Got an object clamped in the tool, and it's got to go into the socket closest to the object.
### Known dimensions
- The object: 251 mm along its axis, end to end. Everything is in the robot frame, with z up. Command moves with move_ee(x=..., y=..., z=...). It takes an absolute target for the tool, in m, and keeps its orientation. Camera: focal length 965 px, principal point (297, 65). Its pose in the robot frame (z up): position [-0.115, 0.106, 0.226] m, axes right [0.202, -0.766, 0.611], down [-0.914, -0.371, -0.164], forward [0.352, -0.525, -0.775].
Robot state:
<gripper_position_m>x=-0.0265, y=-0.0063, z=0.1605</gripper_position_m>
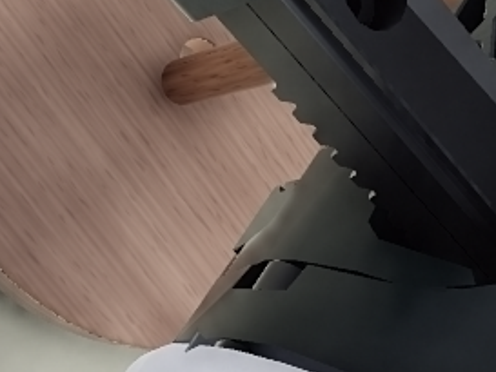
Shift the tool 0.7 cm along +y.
move_ee(x=-0.0265, y=0.0007, z=0.1605)
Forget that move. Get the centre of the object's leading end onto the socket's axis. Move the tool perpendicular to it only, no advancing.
move_ee(x=-0.0189, y=-0.0109, z=0.1605)
